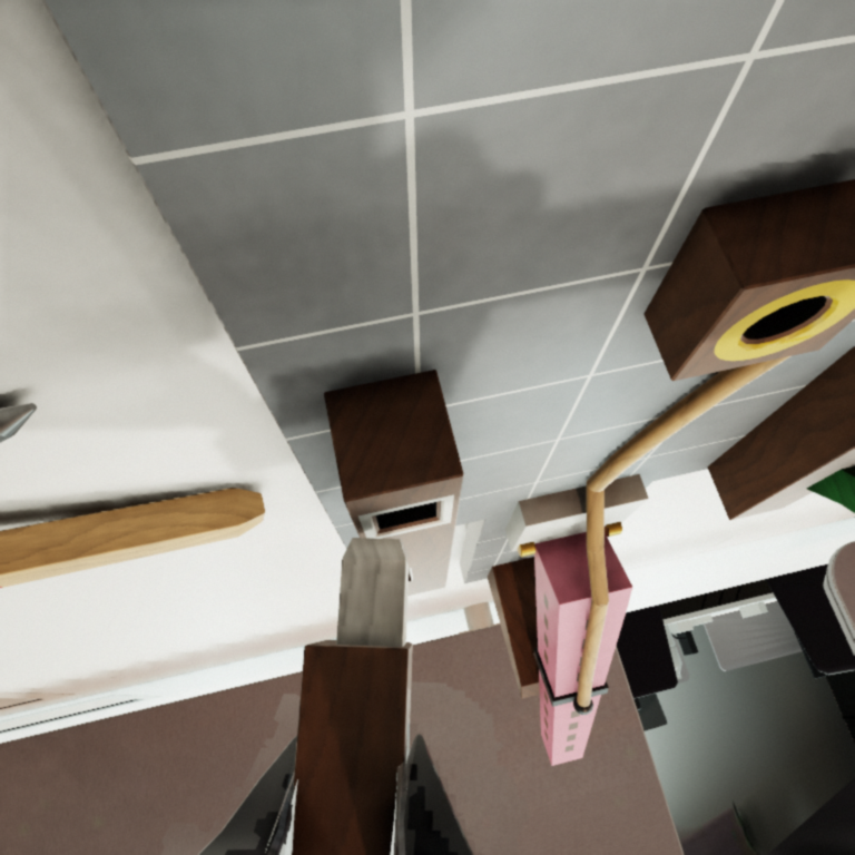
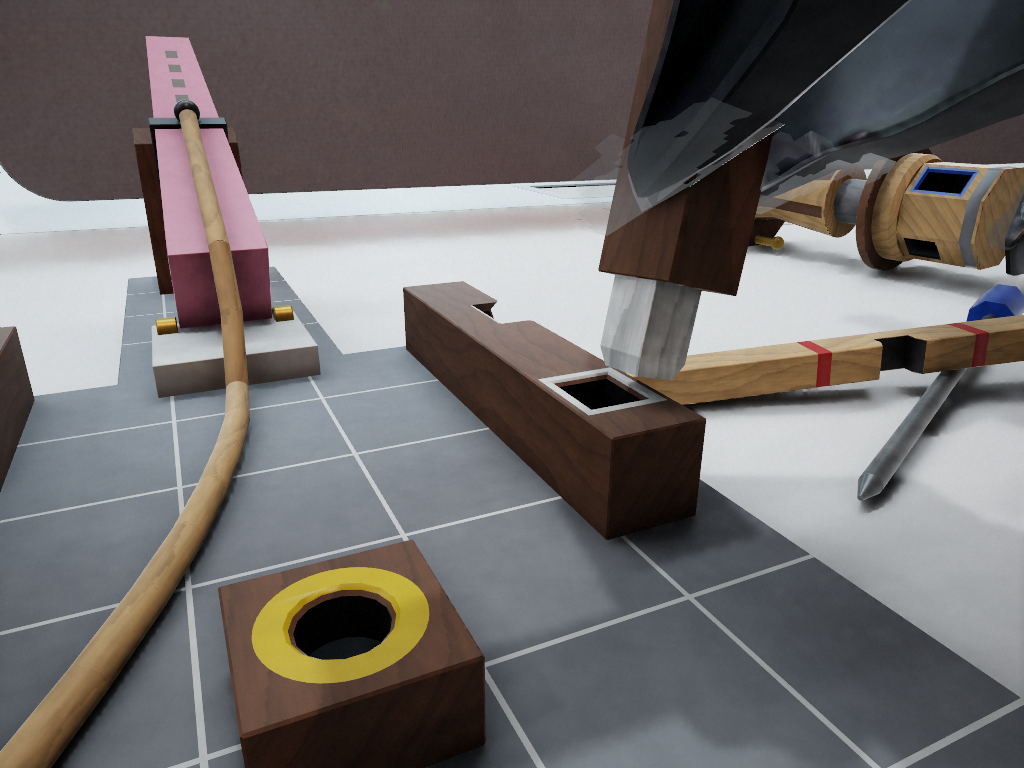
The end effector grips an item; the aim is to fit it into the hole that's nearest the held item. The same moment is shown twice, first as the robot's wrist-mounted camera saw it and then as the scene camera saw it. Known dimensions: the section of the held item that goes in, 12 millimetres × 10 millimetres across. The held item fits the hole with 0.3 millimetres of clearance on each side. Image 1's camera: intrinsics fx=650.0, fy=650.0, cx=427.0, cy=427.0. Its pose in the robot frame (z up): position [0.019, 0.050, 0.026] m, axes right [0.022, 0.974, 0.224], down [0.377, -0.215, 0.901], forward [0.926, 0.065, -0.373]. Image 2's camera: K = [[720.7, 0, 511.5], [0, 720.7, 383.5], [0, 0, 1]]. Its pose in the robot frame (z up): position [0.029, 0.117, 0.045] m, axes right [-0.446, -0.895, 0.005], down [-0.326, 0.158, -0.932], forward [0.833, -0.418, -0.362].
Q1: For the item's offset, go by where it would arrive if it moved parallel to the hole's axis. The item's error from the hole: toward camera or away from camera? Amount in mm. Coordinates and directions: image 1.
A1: Toward camera, 2.9 mm.
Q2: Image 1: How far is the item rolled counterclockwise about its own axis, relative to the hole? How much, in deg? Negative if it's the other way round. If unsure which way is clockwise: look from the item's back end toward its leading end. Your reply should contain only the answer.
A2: +1
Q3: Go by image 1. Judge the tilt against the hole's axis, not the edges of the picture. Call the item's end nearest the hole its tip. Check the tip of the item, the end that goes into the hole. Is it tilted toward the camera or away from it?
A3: Toward the camera
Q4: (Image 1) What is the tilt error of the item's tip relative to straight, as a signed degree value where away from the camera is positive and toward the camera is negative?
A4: -7°
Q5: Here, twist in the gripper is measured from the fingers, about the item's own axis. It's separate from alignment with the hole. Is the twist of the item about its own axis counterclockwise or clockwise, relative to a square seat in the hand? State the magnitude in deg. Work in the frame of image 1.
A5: 0°
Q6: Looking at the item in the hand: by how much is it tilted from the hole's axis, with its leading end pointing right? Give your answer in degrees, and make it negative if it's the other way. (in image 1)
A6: +15
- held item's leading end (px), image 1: [378, 541]
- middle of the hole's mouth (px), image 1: [408, 519]
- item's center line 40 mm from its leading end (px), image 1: [364, 815]
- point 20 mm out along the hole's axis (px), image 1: [434, 638]
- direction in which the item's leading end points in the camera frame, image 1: [0.03, -0.96, 0.28]
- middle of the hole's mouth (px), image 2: [600, 389]
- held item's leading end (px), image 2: [637, 372]
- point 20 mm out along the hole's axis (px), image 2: [606, 278]
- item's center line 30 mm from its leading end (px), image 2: [675, 199]
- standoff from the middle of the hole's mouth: 3.3 mm
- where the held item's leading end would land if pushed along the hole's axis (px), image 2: [636, 390]
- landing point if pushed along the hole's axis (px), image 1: [374, 522]
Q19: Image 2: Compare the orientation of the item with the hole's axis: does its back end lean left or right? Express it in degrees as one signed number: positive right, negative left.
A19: +8
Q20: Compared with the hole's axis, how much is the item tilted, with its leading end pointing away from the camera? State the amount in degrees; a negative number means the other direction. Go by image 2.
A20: -14
